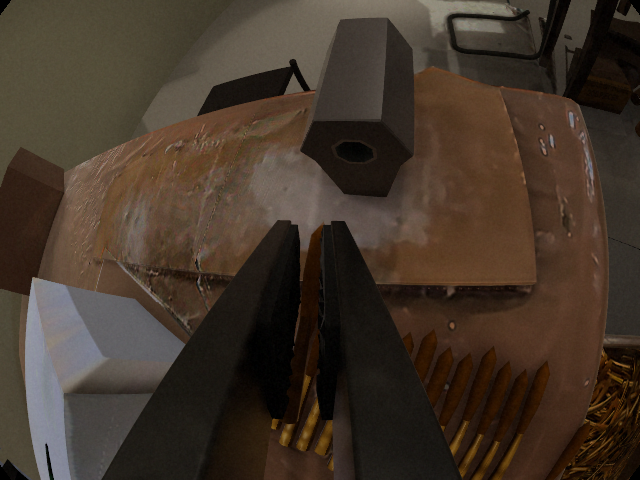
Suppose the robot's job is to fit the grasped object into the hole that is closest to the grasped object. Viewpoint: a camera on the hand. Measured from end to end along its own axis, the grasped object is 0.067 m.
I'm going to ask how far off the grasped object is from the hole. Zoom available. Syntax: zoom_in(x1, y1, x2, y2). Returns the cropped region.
zoom_in(220, 90, 450, 320)
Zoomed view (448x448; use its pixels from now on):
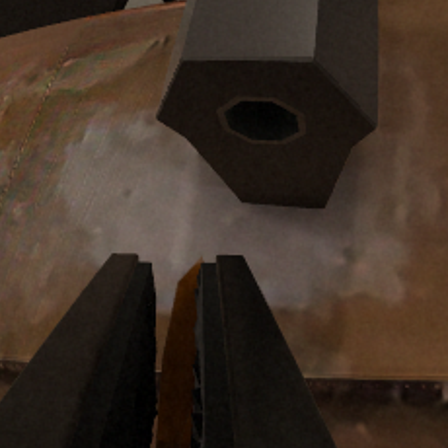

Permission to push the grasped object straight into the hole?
Not yet. Tilt the grasped object's rear end 4 degrees to the near side, pivoting on its leading end. Move the grasped object 6 mm right and 8 mm to the near side. Then slide it straight in.

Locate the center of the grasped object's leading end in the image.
(201, 255)

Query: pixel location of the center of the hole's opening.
(261, 121)

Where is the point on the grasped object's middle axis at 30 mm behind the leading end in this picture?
(168, 440)

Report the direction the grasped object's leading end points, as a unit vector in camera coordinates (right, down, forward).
[0.17, -0.97, 0.14]

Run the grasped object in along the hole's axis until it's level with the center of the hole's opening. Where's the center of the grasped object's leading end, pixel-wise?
(223, 140)

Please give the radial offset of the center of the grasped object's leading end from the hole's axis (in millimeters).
10 mm
